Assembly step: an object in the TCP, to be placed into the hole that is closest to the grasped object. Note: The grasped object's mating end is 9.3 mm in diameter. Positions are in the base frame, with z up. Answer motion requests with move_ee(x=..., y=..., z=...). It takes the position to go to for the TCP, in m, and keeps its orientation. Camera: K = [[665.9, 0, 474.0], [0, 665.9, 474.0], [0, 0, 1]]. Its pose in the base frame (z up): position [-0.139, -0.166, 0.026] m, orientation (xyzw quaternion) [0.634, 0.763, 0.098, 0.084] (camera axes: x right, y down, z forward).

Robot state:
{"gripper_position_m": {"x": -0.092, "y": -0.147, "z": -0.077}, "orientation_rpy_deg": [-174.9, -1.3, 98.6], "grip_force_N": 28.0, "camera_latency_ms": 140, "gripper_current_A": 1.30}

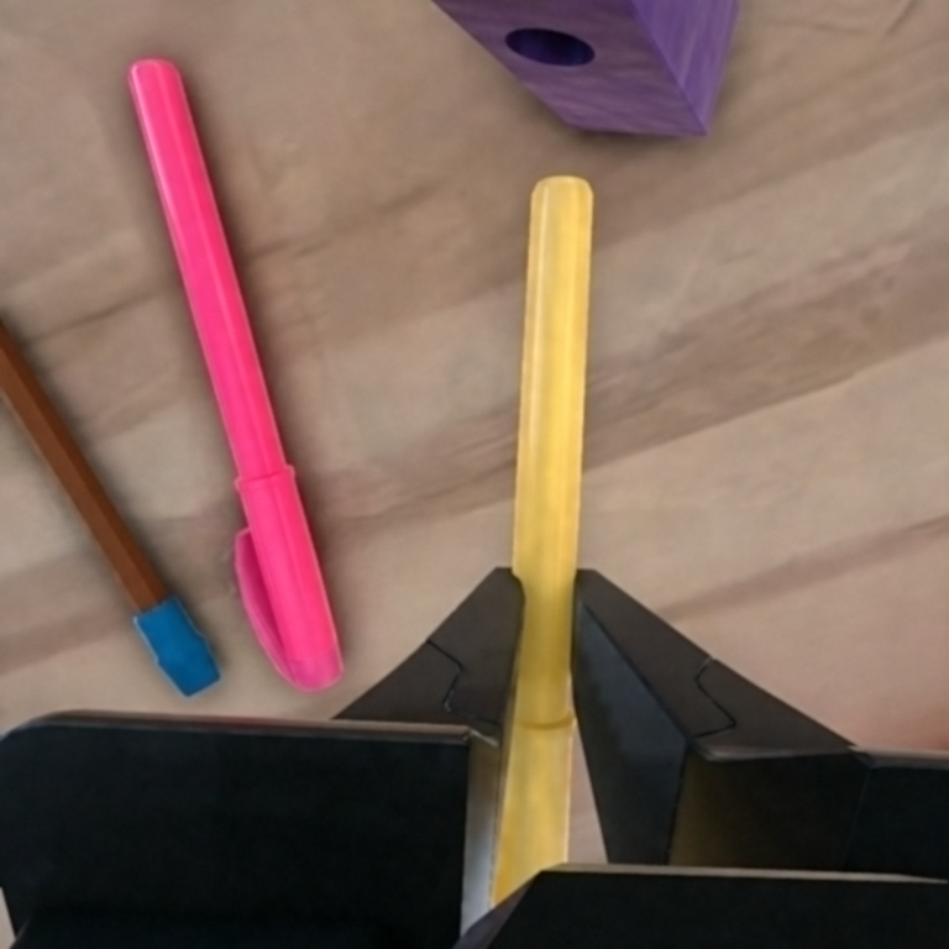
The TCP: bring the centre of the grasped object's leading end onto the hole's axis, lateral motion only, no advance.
move_ee(x=-0.092, y=-0.153, z=-0.082)
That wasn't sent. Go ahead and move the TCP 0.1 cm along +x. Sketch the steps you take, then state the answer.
Now at {"x": -0.092, "y": -0.147, "z": -0.077}
Move by {"x": 0.001, "y": 0.000, "z": 0.000}
x: -0.092 + 0.001 = -0.091
y: -0.147 + 0.000 = -0.147
z: -0.077 + 0.000 = -0.077
Final answer: move_ee(x=-0.091, y=-0.147, z=-0.077)
